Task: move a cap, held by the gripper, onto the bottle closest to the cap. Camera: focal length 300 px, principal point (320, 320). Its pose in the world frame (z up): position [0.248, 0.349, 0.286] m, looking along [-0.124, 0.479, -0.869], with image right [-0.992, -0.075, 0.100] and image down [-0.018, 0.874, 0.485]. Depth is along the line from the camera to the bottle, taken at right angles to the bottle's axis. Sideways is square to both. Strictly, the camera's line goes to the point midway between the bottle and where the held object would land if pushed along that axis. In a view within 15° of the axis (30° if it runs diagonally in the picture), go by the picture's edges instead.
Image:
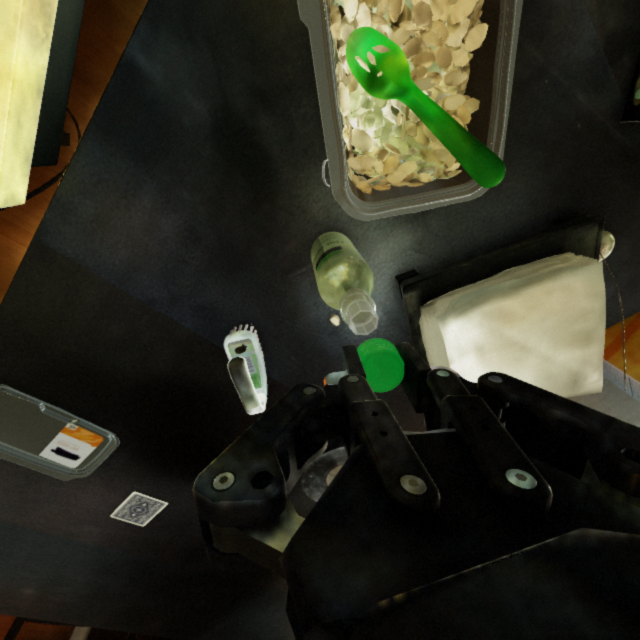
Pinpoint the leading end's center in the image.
(375, 357)
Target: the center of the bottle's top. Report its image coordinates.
(363, 322)
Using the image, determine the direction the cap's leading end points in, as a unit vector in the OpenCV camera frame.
[-0.01, -0.31, 0.95]
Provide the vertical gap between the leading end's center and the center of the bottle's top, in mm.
32
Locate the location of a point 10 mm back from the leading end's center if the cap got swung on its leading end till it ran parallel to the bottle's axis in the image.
(380, 368)
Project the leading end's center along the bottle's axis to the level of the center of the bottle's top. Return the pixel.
(362, 329)
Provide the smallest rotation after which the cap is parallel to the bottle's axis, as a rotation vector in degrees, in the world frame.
[-11, -6, 0]
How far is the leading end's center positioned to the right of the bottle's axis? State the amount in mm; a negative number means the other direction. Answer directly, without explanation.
-2
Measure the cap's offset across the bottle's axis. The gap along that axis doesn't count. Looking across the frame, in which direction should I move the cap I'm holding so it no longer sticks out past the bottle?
To the right.
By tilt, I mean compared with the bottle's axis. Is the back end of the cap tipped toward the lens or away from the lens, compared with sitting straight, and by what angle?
Toward the lens, 12.3°
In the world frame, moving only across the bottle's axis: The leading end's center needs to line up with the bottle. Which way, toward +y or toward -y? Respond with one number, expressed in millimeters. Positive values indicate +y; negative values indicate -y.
-5
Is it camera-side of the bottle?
No.
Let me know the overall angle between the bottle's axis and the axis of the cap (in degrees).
12.3
